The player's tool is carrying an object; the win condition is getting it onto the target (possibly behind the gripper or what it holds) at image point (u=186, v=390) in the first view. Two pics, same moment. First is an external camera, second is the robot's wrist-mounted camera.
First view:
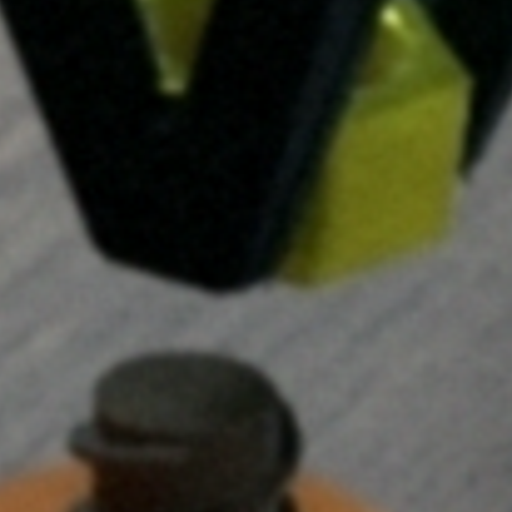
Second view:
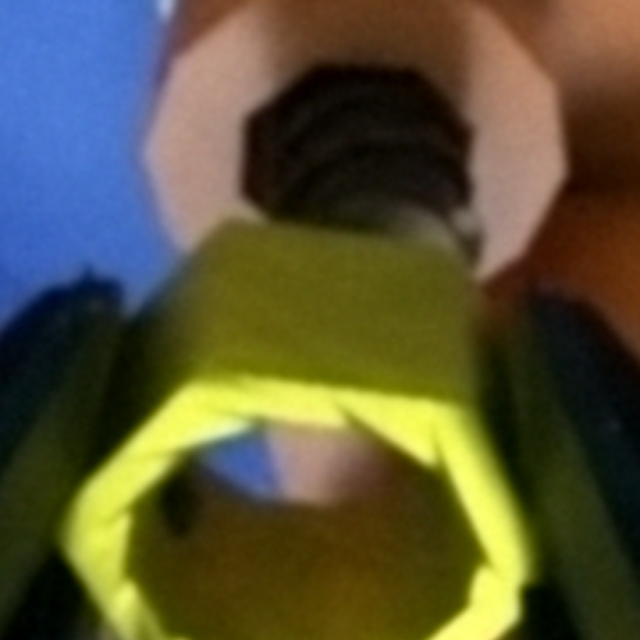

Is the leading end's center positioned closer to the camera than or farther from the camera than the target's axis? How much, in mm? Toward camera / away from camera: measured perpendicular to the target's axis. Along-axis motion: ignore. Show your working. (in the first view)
The first view: leading end at [253, 203], target at [186, 390]
The second view: leading end at [314, 388], target at [374, 269]
Let g be the gap along the axis, d the offset away from the first view's camera, and s the offset to the right in the first view
s ≈ 5.1 mm
In the first view it looks 16.2 mm out along the axis: 0.89 g + 0.46 d = 16.2
In the second view it looks -5.3 mm across the axis (right is positive): -0.88 d - 0.48 s = -5.3
Solving: g = 16.5 mm, d = 3.2 mm
So: 3.2 mm farther

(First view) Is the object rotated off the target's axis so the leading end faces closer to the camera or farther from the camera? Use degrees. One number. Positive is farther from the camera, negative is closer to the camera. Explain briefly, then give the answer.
If it were straight, the object would be seen about 64° from end-on
It's seen about 65° from end-on
Its back end leans 65 - 64 = 1° farther from the camera, so its leading end points closer to the camera
So: -1
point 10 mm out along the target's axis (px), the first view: [190, 286]
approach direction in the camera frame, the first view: [-0.03, 0.90, 0.44]
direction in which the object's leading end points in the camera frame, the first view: [-0.11, 0.89, 0.43]
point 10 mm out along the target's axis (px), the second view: [380, 350]
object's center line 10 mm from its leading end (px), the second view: [307, 488]
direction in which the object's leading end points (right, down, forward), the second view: [0.01, -0.42, 0.91]
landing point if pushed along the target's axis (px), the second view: [311, 248]
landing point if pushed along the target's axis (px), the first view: [247, 375]
